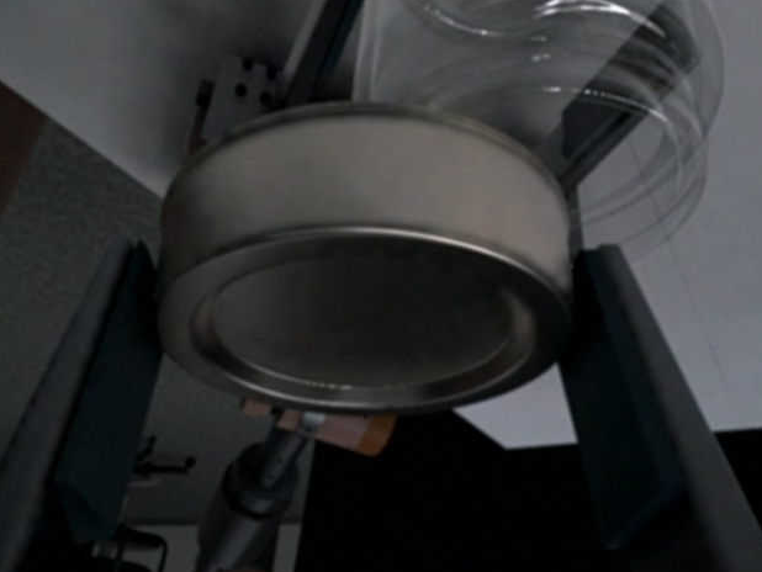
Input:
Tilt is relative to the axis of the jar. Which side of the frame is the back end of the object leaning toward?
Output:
Right

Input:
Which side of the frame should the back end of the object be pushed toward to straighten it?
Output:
Left

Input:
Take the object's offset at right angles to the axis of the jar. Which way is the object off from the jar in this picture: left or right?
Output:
left

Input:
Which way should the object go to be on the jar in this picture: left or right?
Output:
right

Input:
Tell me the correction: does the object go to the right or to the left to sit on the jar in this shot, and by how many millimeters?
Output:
To the right, 31.6 millimeters
